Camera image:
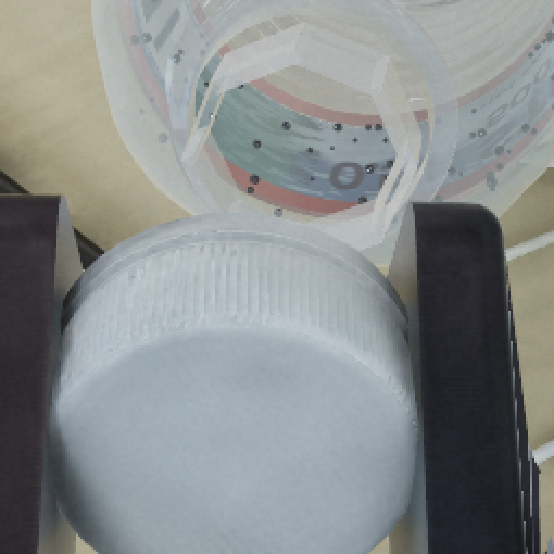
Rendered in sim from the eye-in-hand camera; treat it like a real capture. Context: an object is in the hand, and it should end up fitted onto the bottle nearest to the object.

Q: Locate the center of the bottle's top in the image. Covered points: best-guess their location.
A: x=296, y=164

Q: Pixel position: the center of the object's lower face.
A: x=232, y=366

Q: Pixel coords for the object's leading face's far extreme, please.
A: x=187, y=494

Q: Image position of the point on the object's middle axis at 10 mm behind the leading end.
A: x=231, y=452

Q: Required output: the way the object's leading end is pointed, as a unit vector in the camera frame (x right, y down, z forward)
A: [0.02, -0.61, 0.80]

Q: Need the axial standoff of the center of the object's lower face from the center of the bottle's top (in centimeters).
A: 3.5

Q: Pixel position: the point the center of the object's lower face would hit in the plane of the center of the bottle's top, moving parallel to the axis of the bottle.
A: x=291, y=185

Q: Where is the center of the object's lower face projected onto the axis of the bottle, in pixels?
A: x=238, y=340

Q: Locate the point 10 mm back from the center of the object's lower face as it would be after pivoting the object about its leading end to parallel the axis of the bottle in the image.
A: x=208, y=438

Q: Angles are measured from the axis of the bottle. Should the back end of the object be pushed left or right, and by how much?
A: Left, 11°

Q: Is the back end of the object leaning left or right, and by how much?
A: Right, 11°

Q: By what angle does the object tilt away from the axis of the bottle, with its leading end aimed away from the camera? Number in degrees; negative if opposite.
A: -4

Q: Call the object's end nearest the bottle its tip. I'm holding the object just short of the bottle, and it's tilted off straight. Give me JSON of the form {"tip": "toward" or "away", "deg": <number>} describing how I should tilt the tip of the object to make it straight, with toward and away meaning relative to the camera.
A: {"tip": "away", "deg": 4}

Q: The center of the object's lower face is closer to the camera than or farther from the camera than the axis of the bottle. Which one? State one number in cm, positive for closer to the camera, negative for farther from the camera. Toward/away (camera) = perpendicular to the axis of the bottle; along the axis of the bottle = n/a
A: -0.2

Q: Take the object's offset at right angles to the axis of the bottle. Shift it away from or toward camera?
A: Toward
